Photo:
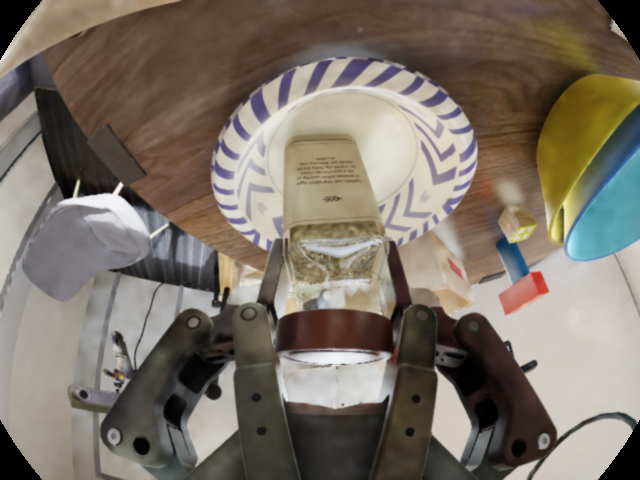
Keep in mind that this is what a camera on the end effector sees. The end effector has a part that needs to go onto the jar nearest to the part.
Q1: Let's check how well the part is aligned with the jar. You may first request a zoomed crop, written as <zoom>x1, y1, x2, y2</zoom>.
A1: <zoom>190, 210, 390, 410</zoom>
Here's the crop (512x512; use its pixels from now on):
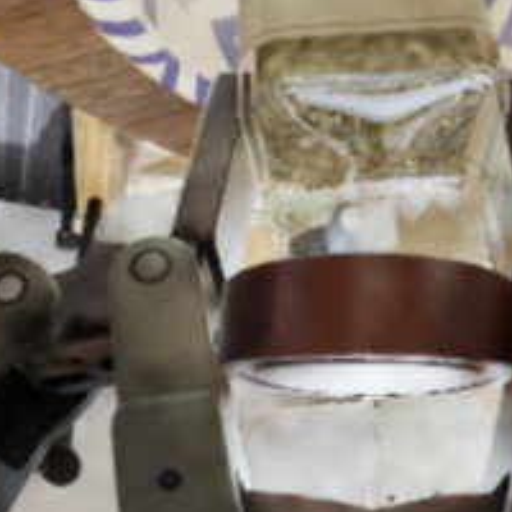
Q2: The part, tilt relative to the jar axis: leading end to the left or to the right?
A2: Right
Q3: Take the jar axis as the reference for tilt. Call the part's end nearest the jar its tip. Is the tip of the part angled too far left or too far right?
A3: Too far right
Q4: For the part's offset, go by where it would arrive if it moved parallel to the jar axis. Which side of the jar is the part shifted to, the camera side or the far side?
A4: The camera side, 6.2 mm.
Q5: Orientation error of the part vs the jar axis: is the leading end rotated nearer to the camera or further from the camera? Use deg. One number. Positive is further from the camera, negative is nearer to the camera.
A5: 1
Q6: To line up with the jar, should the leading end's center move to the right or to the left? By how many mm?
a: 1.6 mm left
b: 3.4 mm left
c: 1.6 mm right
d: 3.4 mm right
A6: d
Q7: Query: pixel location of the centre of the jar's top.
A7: (390, 284)
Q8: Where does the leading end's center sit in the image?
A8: (369, 299)
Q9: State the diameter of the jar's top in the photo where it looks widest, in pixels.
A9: 237
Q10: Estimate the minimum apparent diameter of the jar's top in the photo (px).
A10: 65
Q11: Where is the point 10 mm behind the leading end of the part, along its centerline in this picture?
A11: (368, 366)
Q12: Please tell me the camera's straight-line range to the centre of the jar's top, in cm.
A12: 10.3 cm
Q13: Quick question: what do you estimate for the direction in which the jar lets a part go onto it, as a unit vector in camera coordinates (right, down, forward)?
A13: [-0.09, -0.82, 0.57]
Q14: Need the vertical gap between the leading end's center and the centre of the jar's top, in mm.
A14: 3.7
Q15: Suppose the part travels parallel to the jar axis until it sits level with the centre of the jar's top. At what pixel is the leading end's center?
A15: (366, 275)
